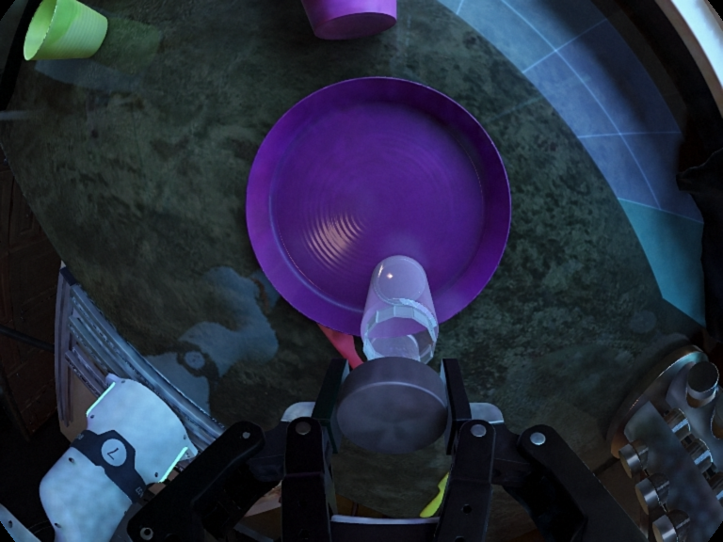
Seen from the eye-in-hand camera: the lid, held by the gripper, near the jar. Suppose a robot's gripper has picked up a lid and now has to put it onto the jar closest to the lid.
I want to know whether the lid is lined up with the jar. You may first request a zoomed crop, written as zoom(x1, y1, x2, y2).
zoom(320, 240, 510, 430)
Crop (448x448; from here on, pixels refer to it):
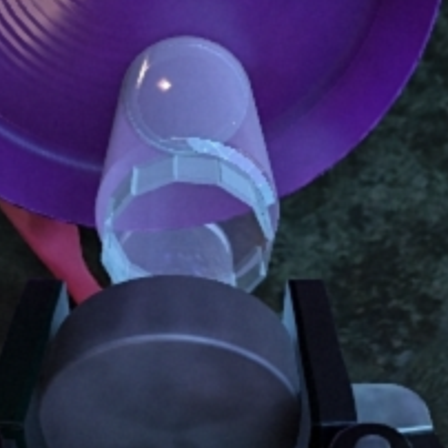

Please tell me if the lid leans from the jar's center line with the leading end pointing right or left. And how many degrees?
right, 1°
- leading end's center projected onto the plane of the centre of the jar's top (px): (176, 261)
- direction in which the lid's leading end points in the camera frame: [0.12, -0.36, 0.93]
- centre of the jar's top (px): (187, 251)
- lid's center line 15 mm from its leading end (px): (168, 433)
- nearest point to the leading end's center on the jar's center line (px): (185, 359)

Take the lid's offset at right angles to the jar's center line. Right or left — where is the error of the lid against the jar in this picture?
Left

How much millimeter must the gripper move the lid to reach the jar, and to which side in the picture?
2.3 mm to the right
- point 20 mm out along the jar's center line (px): (186, 310)
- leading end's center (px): (172, 369)

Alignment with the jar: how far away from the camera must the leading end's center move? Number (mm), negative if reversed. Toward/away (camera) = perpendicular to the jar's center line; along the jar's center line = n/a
-2.5

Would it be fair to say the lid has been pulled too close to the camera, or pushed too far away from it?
pushed
